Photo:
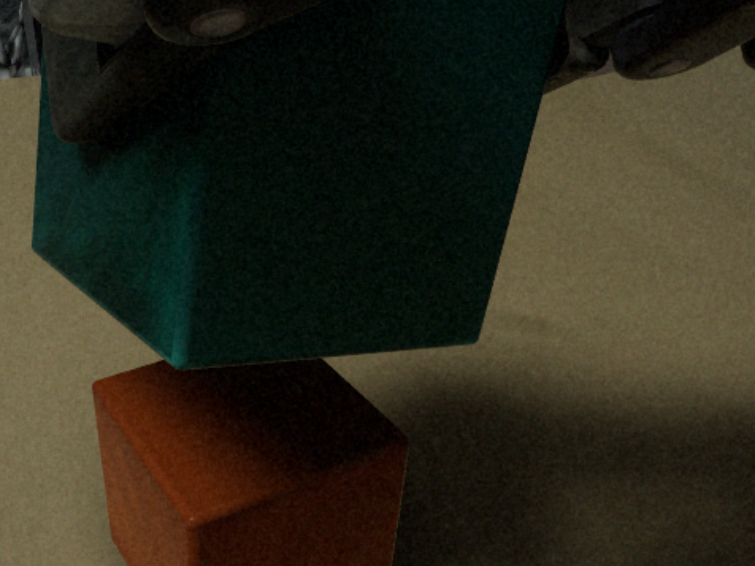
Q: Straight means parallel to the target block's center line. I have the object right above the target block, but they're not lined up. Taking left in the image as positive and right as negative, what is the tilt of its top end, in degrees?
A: -9°
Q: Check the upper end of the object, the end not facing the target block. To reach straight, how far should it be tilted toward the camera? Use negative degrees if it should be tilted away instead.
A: 14°
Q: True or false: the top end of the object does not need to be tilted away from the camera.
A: True
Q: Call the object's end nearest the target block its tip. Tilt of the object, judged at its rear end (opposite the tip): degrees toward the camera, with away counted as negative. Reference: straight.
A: -14°
